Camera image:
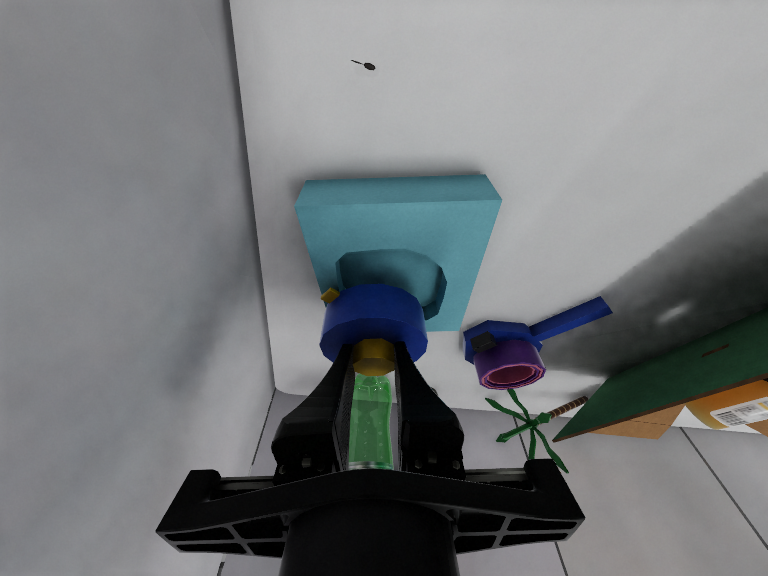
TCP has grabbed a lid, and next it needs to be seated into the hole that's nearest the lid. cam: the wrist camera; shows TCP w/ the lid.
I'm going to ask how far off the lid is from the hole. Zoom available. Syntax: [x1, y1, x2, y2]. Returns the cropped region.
[230, 170, 500, 440]
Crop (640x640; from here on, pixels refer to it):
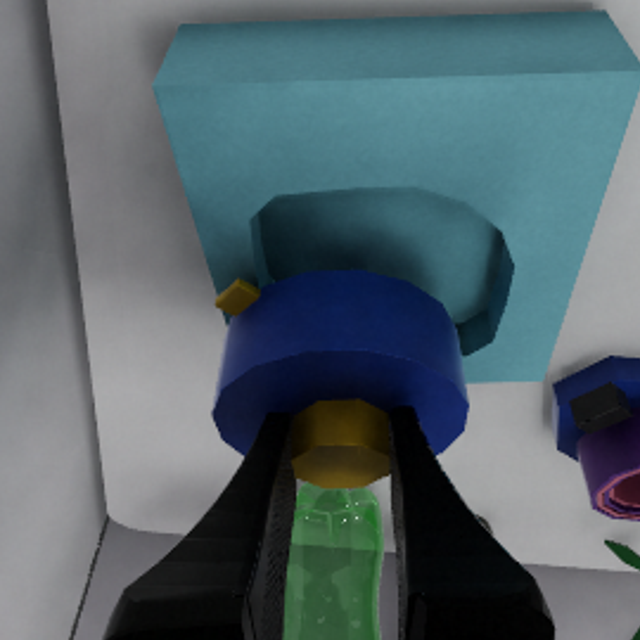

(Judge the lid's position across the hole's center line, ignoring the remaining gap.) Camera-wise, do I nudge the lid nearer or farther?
nearer

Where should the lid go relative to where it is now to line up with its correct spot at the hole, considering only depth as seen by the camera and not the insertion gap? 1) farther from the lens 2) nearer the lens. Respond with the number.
2

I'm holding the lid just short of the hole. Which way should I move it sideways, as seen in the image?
Right.

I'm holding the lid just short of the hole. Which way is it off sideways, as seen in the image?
Left.

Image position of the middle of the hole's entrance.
(384, 287)

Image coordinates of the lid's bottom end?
(341, 347)

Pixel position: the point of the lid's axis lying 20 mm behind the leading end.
(341, 404)

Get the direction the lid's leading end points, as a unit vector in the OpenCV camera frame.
[-0.02, -0.74, 0.67]

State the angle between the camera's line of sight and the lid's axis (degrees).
54

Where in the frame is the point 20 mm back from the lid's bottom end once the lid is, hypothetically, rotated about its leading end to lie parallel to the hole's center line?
(340, 403)

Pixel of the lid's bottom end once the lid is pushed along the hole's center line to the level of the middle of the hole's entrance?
(342, 338)
